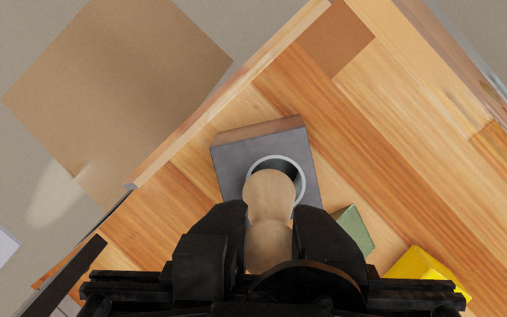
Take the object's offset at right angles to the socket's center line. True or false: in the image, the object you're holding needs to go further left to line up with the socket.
False
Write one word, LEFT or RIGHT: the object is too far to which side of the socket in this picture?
LEFT
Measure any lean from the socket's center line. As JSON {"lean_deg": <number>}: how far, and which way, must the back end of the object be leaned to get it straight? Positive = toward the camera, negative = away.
{"lean_deg": 3}
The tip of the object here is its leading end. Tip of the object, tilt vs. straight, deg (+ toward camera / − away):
3°
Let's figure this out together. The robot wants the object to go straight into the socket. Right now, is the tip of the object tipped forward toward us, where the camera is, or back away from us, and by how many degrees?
Forward toward us, 3 degrees.
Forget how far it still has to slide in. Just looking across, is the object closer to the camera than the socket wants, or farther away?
farther away
